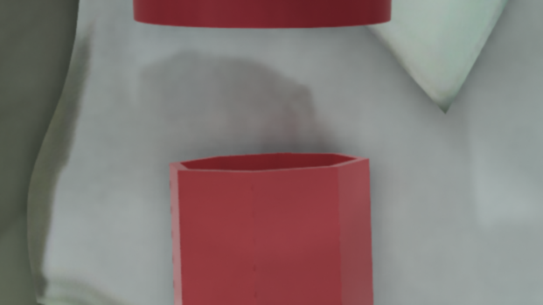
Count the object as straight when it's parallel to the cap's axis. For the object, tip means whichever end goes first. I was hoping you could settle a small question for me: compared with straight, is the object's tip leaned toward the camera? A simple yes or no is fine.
No
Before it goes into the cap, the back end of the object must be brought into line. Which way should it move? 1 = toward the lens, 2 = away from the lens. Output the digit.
2
